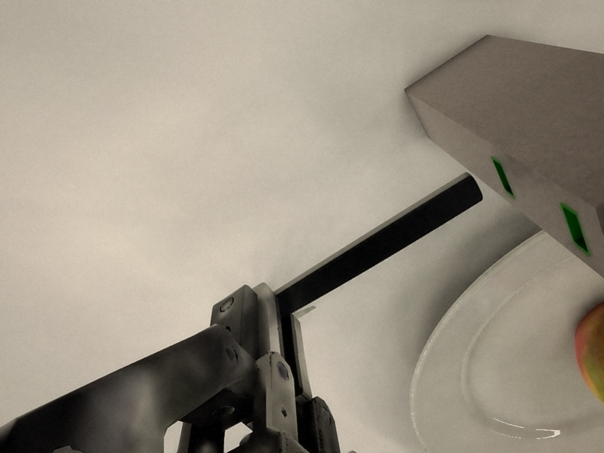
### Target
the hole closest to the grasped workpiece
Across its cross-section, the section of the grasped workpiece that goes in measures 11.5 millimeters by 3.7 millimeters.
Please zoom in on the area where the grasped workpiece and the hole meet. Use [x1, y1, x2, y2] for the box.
[320, 70, 540, 290]
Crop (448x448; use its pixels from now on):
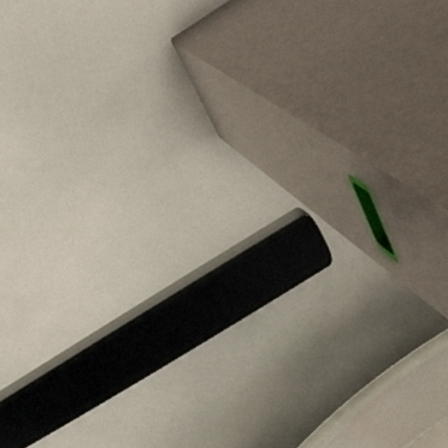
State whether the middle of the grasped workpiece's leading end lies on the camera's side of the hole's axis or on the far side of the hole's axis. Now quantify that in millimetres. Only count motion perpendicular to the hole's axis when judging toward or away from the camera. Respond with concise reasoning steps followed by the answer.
Leading end at (319, 233), hole at (373, 218)
Gap along the axis ≈ 7.4 mm
Pushed straight in, it lands at (362, 207)
Its miss has a component of 2.9 px away from the camera
Scale that way ≈ 1.8 px/mm
Offset = 2.9 / 1.8 = 1.6 mm
So: Far side, 1.6 mm
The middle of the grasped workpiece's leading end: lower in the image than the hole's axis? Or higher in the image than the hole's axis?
Higher
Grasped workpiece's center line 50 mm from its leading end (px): (49, 393)
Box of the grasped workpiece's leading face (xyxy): [301, 202, 336, 263]
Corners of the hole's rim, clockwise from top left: (351, 180), (368, 192), (394, 256), (377, 243)
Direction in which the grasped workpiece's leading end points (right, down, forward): [0.83, -0.52, -0.21]
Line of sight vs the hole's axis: 75°
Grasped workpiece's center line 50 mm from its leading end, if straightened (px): (47, 392)
